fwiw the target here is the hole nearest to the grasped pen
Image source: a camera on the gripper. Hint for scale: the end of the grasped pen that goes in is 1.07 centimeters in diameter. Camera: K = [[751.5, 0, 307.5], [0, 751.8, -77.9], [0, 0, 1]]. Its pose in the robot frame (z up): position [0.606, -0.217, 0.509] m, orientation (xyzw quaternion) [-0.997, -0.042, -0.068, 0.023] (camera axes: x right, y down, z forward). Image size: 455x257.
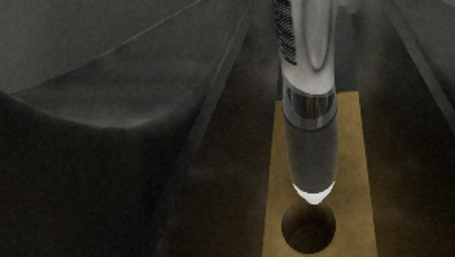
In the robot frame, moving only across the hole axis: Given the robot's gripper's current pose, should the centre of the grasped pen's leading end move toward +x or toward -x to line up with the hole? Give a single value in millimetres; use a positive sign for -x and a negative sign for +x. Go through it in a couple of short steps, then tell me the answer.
Move to the right ≈ -2.3 mm, along [0.97, 0.21, 0.10]
Move away from the viewer ≈ -6.4 mm, along [-0.12, 0.80, -0.59]
x: -2.3 × 0.97 + -6.4 × -0.12 = -1.5 mm
Final answer: 1.5
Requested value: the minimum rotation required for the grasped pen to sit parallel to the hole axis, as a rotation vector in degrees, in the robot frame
[0, -1, 1]
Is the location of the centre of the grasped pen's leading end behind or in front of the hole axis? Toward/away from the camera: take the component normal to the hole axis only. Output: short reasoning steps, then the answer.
Leading end at [314, 196], hole at [308, 225]
Gap along the axis ≈ 0.1 mm
Pushed straight in, it lands at [314, 196]
Its miss has a component of 27.3 px away from the viewer
Scale that way ≈ 4.29 px/mm
Offset = 27.3 / 4.29 = 6.4 mm
Final answer: behind
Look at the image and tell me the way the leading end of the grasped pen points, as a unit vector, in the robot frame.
[0.18, -0.56, -0.81]
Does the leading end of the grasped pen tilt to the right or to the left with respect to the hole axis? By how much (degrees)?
1° left
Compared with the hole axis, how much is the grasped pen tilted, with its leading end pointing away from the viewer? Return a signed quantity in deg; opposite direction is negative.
0
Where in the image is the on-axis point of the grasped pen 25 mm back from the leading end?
[312, 159]
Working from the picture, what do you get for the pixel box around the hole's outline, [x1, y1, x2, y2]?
[281, 197, 336, 254]
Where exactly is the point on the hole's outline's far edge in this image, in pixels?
[305, 197]
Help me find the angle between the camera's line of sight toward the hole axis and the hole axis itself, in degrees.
16
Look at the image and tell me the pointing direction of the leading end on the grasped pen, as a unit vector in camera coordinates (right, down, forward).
[0.02, 0.61, 0.79]
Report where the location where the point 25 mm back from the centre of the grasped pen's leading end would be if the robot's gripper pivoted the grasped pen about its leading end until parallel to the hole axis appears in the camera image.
[310, 159]
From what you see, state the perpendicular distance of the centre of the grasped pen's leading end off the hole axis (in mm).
6.8
